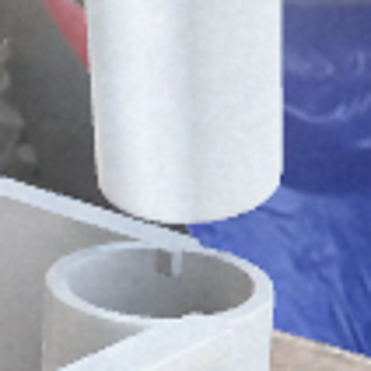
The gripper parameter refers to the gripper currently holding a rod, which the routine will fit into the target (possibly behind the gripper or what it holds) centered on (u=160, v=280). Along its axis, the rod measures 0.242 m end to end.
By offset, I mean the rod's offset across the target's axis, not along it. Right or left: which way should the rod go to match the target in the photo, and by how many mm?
Left, 1.9 mm
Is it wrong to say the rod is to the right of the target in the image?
No
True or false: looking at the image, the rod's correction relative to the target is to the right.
False
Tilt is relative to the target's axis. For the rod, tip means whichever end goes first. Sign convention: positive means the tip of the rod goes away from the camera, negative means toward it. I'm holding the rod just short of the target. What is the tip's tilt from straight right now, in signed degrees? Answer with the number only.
11
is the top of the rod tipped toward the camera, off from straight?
yes
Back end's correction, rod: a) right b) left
a
